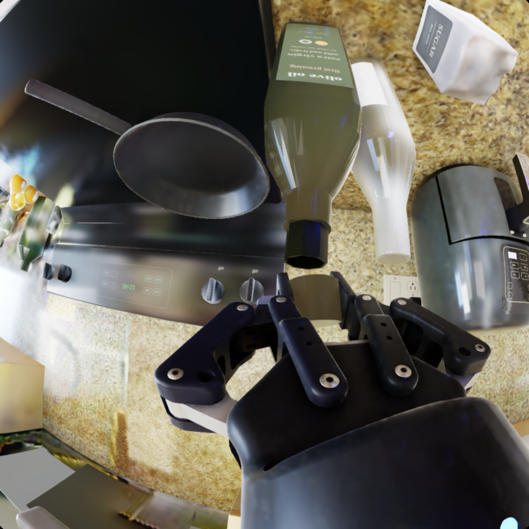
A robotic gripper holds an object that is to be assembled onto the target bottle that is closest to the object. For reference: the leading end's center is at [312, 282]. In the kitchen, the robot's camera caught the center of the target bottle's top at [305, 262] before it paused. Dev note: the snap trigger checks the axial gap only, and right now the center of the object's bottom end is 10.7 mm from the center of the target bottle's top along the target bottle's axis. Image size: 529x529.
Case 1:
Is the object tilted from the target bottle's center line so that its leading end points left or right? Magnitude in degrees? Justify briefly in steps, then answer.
Leading end at [312, 282]
20 mm back along its center line: [314, 315]
If it were straight, that would be at [309, 315]
The difference has a component of 4.4 px right
At about 1.7 px/mm, that's 4.4 / 1.7 = 2.6 mm
Its back end leans asin(2.6 / 20) = 7° that way, so its leading end points left
Answer: Left, 7 deg
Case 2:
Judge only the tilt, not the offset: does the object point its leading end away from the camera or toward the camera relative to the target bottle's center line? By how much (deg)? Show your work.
If it were straight, the object would be seen about 75° from end-on
It's seen about 73° from end-on
Its back end leans 75 - 73 = 2° toward the camera, so its leading end points away from the camera
Answer: Away, 2 deg
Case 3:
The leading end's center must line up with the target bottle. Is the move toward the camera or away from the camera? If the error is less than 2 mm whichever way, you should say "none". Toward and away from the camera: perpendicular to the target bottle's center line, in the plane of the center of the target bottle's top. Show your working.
Leading end at [312, 282], target bottle at [305, 262]
Gap along the axis ≈ 10.7 mm
Pushed straight on, it lands at [313, 265]
Its miss has a component of 2.5 px away from the camera
Scale that way ≈ 0.53 px/mm
Offset = 2.5 / 0.53 = 4.7 mm
Answer: Toward
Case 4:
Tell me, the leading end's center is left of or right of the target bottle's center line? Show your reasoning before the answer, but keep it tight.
Leading end at [312, 282], target bottle at [305, 262]
Gap along the axis ≈ 10.7 mm
Pushed straight on, it lands at [313, 265]
Its miss has a component of 8.3 px right
Scale that way ≈ 1.63 px/mm
Offset = 8.3 / 1.63 = 5.1 mm
Answer: Right
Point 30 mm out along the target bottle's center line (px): [301, 312]
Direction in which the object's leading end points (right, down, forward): [-0.01, -0.93, 0.37]
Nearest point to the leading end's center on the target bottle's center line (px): [304, 279]
